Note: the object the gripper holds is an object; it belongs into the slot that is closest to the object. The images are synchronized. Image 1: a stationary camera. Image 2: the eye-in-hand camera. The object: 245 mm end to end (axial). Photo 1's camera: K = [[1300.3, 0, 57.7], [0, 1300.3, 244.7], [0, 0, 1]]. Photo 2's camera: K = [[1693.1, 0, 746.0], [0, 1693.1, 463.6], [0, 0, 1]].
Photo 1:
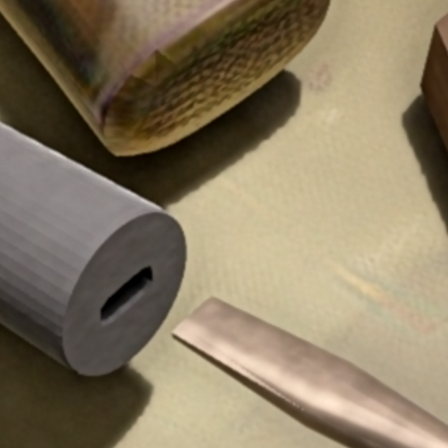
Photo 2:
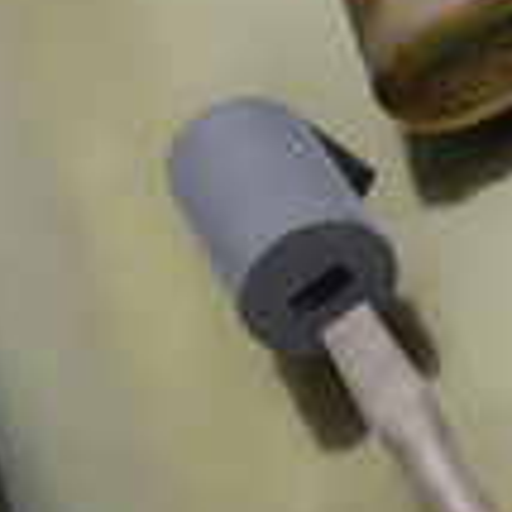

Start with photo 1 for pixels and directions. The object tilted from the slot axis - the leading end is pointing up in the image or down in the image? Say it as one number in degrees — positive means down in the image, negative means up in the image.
1
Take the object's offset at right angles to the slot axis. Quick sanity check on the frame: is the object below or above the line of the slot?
Above
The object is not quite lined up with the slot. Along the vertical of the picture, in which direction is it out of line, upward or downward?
Upward
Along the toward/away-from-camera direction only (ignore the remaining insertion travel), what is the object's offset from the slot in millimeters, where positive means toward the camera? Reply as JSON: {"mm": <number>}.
{"mm": 1.2}
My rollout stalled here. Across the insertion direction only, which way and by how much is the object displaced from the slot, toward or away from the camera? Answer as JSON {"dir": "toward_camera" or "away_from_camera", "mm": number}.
{"dir": "toward_camera", "mm": 1.2}
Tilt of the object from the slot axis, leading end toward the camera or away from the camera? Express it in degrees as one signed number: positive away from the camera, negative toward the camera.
1
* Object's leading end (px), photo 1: (192, 316)
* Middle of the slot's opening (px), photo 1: (127, 295)
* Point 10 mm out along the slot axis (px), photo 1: (194, 335)
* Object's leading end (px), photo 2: (344, 320)
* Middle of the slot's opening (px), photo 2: (321, 290)
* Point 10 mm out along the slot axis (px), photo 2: (349, 335)
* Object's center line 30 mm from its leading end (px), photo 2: (438, 469)
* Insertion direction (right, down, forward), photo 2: [-0.50, -0.62, 0.61]
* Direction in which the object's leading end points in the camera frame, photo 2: [-0.50, -0.61, 0.62]
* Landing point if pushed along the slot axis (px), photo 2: (318, 278)
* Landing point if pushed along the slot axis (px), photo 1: (129, 279)
